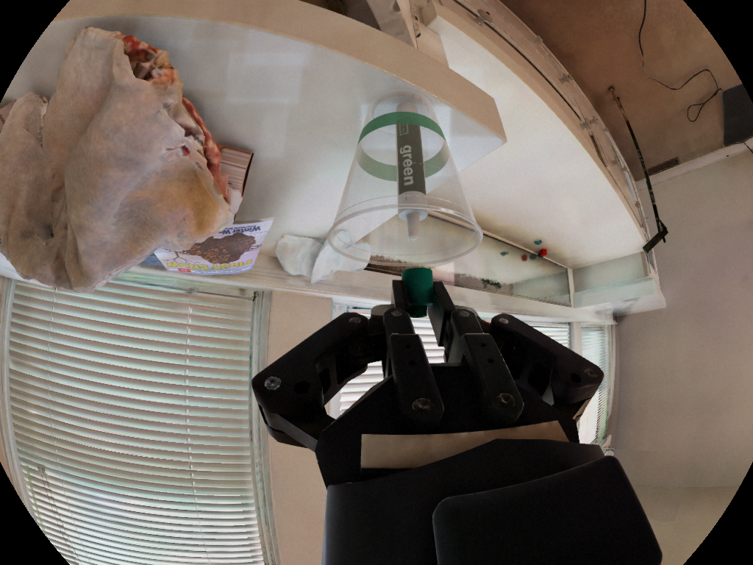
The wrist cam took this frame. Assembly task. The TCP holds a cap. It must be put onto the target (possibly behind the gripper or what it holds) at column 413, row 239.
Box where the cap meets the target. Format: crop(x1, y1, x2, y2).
crop(360, 220, 470, 330)
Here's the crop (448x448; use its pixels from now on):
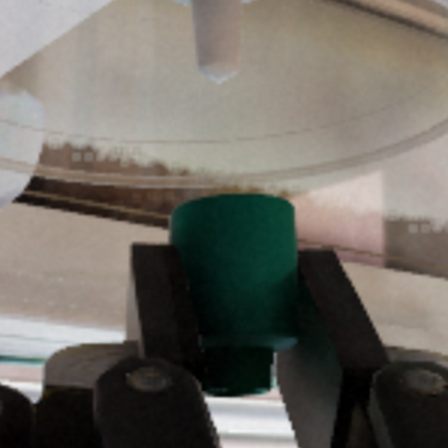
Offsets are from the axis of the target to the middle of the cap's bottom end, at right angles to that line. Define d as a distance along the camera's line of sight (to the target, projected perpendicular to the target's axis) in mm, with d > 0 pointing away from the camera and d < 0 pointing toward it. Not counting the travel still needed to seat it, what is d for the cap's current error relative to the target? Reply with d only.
10.3
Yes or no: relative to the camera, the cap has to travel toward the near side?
Yes
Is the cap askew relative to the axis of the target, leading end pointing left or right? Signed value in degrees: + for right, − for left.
0
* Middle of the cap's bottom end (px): (231, 208)
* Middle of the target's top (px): (218, 79)
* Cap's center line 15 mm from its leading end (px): (233, 308)
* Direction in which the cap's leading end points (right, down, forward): [0.02, -0.97, 0.25]
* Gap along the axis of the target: 16.2 mm
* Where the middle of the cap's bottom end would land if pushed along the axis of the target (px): (228, 104)
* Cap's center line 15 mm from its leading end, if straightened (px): (233, 308)
